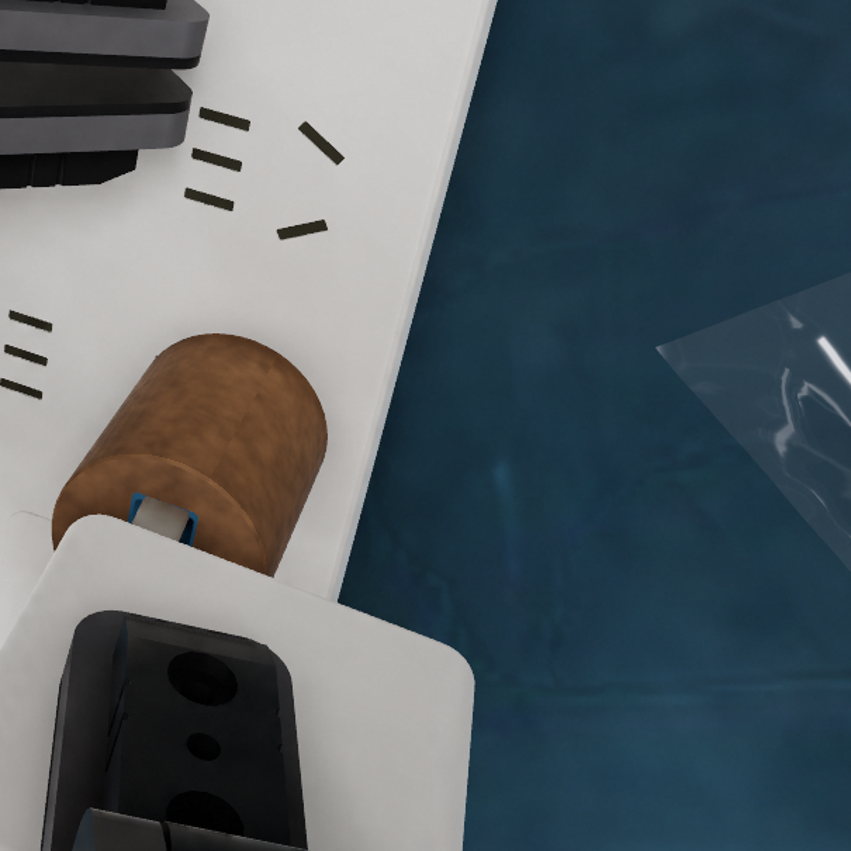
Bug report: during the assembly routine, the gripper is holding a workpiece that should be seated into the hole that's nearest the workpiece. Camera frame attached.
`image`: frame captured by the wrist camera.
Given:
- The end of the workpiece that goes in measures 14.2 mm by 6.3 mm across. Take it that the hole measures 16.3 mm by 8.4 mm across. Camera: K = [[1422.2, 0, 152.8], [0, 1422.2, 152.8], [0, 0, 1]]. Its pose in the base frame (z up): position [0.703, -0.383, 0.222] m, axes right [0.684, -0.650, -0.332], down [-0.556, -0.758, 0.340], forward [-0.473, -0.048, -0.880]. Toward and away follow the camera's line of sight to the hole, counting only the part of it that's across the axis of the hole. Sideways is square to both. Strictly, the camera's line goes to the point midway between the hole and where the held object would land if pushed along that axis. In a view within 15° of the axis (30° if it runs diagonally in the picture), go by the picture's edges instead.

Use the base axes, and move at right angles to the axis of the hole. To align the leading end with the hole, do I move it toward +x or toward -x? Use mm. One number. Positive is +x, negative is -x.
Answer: -3.8

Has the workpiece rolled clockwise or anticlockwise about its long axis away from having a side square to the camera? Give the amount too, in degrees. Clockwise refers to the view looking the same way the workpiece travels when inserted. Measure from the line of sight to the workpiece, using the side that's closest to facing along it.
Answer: anticlockwise, 6 degrees

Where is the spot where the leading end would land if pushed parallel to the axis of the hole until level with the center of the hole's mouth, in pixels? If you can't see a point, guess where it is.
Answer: (163, 531)

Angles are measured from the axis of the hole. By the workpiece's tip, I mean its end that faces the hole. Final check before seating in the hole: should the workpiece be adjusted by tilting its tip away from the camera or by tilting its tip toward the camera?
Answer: It should be adjusted by tilting its tip 4° toward the camera.

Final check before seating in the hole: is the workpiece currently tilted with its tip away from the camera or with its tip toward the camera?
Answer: It is tilted with its tip 4° away from the camera.

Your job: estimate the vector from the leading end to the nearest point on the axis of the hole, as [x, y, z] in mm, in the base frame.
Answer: [-3.8, -2.4, 0.0]

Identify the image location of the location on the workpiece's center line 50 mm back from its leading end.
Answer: (26, 830)

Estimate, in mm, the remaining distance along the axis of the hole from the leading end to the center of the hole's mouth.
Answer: 3.2 mm

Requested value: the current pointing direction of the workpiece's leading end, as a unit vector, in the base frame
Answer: [-0.08, 0.03, -1.00]

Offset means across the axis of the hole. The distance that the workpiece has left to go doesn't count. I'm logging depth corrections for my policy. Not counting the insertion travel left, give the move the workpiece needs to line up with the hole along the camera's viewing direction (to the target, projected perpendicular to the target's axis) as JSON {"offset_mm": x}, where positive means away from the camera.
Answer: {"offset_mm": 4.4}

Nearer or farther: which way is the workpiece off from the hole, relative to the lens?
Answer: Nearer

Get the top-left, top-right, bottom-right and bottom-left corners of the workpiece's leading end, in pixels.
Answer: (145, 493), (191, 510), (164, 596), (120, 578)

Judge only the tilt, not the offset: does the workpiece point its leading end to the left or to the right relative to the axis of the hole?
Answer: left

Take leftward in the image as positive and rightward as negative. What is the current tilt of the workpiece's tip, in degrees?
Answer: 3°

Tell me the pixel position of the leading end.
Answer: (155, 545)

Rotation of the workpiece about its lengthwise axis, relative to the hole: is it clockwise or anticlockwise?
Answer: clockwise

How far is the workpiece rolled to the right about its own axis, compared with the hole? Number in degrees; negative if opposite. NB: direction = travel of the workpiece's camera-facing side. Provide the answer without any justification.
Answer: 4

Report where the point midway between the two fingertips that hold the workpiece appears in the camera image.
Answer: (133, 829)

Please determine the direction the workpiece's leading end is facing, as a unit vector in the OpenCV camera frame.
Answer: [0.26, -0.31, 0.91]
